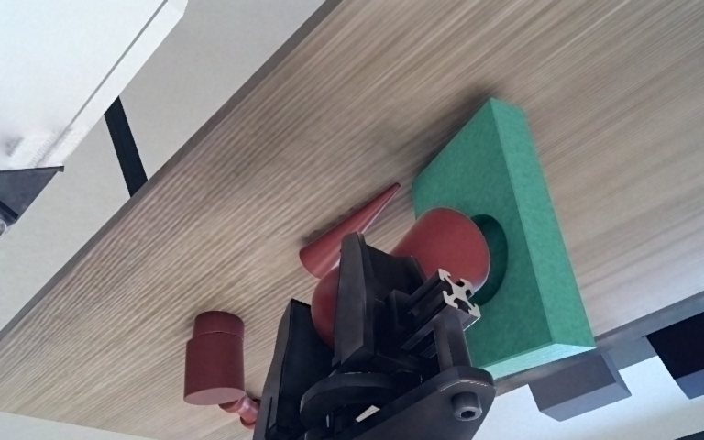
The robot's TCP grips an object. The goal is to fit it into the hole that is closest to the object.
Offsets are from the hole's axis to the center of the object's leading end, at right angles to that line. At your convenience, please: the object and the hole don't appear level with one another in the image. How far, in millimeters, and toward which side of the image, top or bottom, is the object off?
Toward the top, 2 mm
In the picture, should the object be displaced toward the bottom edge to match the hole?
Yes
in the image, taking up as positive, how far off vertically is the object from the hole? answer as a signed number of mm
+2 mm
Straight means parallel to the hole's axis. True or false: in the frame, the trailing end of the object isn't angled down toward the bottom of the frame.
False
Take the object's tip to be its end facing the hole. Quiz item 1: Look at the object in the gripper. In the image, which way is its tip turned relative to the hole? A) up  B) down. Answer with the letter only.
A
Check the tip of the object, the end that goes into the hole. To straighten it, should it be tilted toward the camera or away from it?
Toward the camera
